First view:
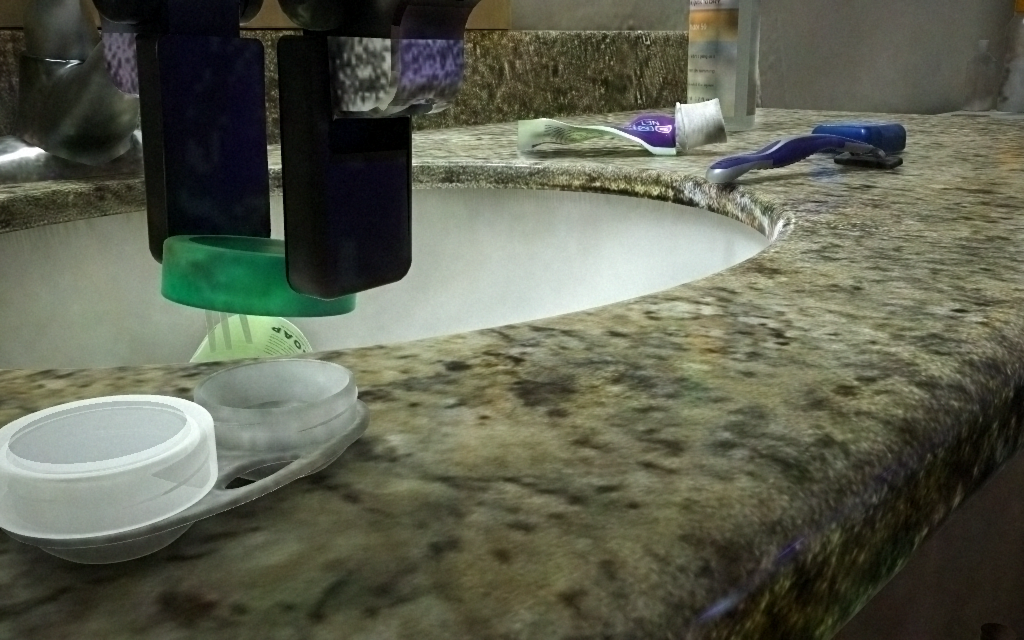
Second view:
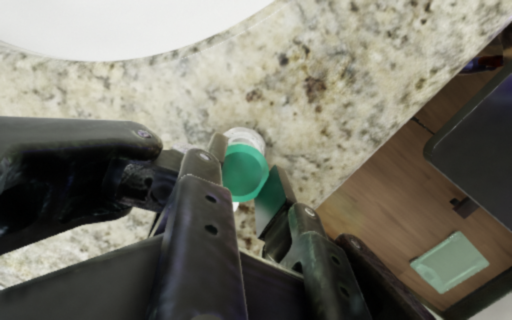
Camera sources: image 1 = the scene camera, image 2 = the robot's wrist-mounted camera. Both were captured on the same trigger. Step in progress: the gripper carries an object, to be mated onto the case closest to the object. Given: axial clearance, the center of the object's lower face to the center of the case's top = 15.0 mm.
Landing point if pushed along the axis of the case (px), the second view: (239, 159)
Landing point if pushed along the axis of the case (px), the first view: (267, 387)

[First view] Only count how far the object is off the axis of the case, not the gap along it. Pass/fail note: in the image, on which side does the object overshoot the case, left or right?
Left

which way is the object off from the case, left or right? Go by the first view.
left
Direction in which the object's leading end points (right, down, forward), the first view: [-0.11, 0.98, 0.15]

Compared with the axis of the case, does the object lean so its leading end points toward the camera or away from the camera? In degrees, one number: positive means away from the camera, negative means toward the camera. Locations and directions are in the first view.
-5
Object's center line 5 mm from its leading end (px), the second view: (238, 172)

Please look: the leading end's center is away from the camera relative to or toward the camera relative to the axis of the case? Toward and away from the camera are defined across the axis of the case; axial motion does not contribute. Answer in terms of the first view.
Toward

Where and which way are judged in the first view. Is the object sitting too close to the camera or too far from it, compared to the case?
Too close

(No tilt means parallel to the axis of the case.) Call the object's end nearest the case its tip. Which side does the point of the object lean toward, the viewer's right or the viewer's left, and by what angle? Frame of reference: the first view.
The viewer's left, 9°

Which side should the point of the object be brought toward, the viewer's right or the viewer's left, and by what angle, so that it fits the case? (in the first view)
The viewer's right, 9°
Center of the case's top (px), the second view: (240, 156)
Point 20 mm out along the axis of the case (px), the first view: (266, 267)
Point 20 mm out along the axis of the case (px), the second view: (239, 169)
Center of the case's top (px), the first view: (275, 382)
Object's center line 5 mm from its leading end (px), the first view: (263, 270)
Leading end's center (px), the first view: (260, 300)
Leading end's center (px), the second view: (238, 169)
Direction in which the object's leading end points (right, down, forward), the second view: [-0.12, -0.23, 0.97]
